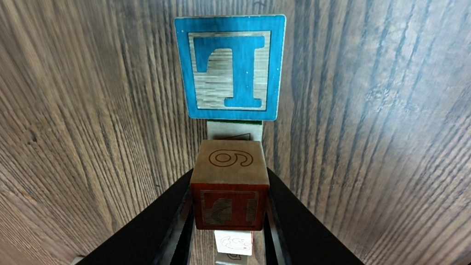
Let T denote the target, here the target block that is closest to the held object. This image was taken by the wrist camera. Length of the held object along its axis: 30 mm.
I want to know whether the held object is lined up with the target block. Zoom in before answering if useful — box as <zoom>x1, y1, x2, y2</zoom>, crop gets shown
<zoom>190, 70, 320, 200</zoom>
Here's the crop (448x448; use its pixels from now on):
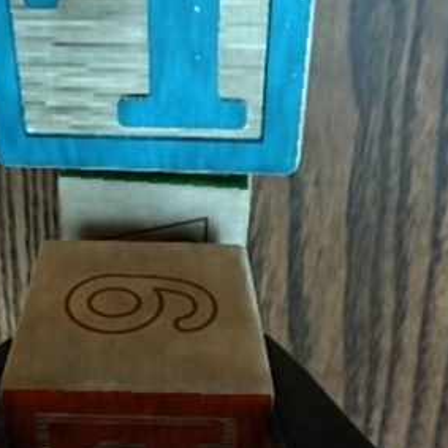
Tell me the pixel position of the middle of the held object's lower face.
(142, 317)
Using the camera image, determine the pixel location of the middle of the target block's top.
(150, 264)
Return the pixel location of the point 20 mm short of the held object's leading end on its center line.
(138, 417)
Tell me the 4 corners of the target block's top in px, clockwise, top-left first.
(54, 174), (252, 188), (236, 343), (65, 327)
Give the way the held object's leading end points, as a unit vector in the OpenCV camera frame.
[0.01, -0.51, 0.86]
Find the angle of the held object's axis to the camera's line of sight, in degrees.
40°
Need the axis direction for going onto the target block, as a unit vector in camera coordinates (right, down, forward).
[0.12, -0.49, 0.86]
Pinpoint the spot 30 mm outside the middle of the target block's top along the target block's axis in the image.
(118, 401)
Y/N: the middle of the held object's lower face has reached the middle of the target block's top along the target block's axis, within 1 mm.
No
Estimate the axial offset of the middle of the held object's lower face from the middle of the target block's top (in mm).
7.0 mm
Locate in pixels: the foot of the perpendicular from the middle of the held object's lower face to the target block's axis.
(144, 289)
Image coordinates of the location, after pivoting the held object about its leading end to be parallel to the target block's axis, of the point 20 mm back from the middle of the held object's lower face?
(120, 414)
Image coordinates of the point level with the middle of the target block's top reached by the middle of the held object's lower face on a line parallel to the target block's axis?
(148, 291)
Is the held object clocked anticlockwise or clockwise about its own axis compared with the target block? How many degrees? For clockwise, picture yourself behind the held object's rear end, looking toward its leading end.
Clockwise, 1°
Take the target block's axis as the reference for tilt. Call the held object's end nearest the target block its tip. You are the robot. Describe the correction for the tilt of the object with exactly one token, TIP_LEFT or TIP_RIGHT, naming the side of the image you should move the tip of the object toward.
TIP_RIGHT
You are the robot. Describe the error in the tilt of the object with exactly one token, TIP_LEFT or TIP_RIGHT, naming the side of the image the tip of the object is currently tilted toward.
TIP_LEFT
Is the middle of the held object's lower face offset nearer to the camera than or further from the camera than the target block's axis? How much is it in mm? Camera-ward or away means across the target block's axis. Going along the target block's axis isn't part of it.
Further, 5.4 mm
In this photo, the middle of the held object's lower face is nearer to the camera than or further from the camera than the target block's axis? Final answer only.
Further
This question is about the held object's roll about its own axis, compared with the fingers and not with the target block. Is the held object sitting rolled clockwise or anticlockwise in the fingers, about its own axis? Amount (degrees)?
0°
